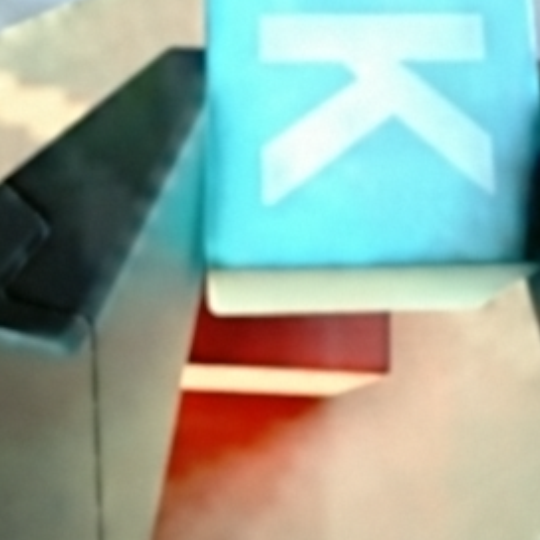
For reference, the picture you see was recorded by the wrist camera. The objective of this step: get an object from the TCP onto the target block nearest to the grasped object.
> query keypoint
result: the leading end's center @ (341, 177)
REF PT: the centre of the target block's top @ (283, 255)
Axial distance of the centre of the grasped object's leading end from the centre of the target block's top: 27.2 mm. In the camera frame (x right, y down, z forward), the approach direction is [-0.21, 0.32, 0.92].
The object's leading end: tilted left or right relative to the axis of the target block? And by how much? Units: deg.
right, 9°
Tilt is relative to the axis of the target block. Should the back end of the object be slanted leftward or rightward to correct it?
It should be slanted rightward.
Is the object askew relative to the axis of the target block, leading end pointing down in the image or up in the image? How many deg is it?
up, 1°
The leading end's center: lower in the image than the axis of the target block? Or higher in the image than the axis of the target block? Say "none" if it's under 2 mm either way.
higher
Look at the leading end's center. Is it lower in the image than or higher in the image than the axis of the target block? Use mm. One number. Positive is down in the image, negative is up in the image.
-3
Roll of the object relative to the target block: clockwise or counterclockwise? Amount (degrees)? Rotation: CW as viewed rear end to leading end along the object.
counterclockwise, 3°
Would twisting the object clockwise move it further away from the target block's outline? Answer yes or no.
No
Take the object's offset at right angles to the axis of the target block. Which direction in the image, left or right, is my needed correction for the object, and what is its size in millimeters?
Left, 1 mm
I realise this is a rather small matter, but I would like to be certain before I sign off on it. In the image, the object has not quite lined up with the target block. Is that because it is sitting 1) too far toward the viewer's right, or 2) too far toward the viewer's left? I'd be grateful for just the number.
1
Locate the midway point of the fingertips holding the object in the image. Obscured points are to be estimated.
(342, 104)
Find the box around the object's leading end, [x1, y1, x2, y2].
[208, 51, 481, 315]
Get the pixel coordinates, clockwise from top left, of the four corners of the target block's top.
(175, 136), (393, 154), (394, 376), (162, 366)
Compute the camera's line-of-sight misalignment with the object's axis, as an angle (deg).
14°
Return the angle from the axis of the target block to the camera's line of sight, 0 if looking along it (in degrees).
16°
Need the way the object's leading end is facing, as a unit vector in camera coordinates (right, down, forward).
[-0.06, 0.31, 0.95]
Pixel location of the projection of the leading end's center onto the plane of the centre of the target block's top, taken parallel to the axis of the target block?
(290, 229)
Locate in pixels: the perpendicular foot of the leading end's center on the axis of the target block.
(334, 207)
